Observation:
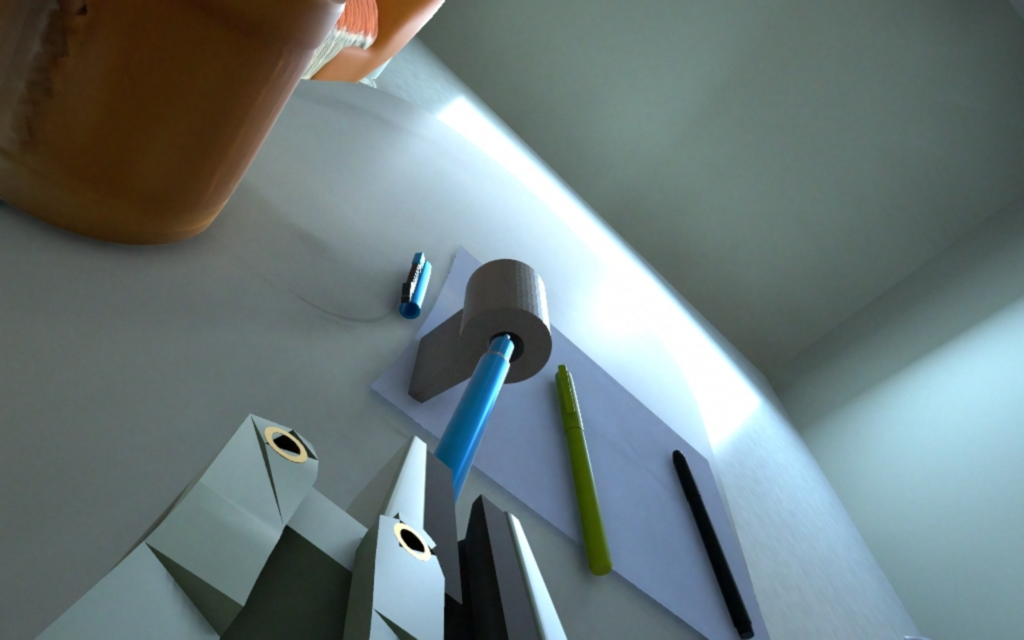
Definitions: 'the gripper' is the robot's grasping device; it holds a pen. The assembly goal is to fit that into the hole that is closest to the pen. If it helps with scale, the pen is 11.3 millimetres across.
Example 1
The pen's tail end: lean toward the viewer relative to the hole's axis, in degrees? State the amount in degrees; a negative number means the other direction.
+6
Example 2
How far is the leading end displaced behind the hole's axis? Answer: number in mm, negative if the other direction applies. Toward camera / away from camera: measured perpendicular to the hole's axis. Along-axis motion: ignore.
-14.1
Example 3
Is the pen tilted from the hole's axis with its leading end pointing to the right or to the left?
right
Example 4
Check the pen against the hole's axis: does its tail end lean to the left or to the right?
left
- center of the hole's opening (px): x=505, y=347
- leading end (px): x=507, y=336
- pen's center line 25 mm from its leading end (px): x=493, y=366
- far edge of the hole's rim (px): x=505, y=363
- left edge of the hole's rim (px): x=486, y=347
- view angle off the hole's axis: 34°
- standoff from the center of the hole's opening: 12.8 mm
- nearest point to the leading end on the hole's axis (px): x=505, y=364
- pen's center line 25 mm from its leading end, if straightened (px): x=507, y=373
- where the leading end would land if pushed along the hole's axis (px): x=507, y=319
